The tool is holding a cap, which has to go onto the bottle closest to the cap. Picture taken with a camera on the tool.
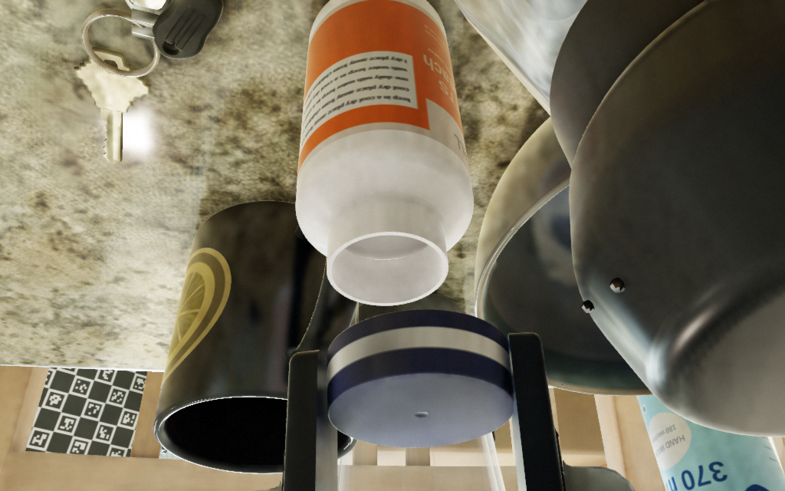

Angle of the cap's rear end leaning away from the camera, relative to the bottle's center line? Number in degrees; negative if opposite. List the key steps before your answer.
If it were straight, the cap would be seen about 61° from end-on
It's seen about 62° from end-on
Its rear end leans 62 - 61 = 1° away from the camera, so its leading end points towards the camera
Answer: 1
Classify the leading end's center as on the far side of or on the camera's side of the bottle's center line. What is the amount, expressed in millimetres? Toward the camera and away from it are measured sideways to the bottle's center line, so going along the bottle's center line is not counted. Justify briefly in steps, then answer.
Leading end at [418, 356], bottle at [387, 271]
Gap along the axis ≈ 29.4 mm
Pushed straight on, it lands at [410, 252]
Its miss has a component of 17.6 px towards the camera
Scale that way ≈ 2.41 px/mm
Offset = 17.6 / 2.41 = 7.3 mm
Answer: 7.3 mm to the camera's side
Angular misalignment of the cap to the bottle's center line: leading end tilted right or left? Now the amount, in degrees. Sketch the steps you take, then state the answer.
Leading end at [418, 356]
10 mm back along its center line: [420, 399]
If it were straight, that would be at [421, 398]
The difference has a component of 0.7 px left
At about 4.76 px/mm, that's 0.7 / 4.76 = 0.1 mm
Its rear end leans asin(0.1 / 10) = 1° that way, so its leading end points right
Answer: 1° right
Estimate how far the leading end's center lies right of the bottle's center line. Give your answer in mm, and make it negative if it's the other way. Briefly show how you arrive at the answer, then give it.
Leading end at [418, 356], bottle at [387, 271]
Gap along the axis ≈ 29.4 mm
Pushed straight on, it lands at [410, 252]
Its miss has a component of 23.9 px right
Scale that way ≈ 3.92 px/mm
Offset = 23.9 / 3.92 = 6.1 mm
Answer: 6.1
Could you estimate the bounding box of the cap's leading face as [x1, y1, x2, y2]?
[326, 307, 509, 395]
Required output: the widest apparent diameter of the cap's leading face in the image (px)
183
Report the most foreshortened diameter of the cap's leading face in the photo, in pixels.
87
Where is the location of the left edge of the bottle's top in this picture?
[326, 275]
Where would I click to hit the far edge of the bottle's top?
[390, 306]
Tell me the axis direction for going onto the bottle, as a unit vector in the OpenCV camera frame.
[-0.04, -0.77, 0.64]
